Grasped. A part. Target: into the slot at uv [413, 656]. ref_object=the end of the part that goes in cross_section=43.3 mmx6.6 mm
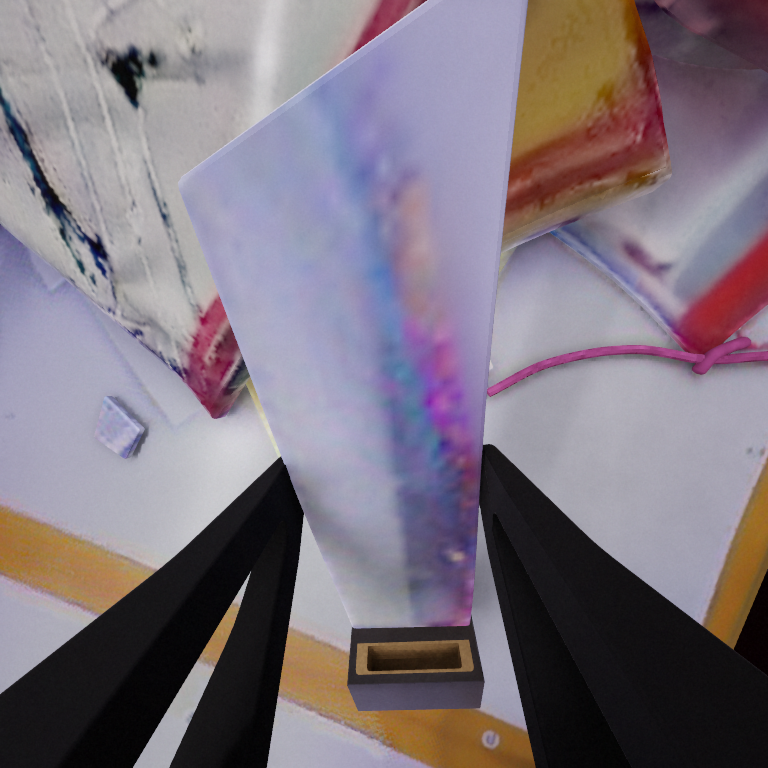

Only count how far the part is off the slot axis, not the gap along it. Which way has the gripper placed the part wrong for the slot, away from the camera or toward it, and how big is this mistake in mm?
Toward the camera, 11.1 mm.
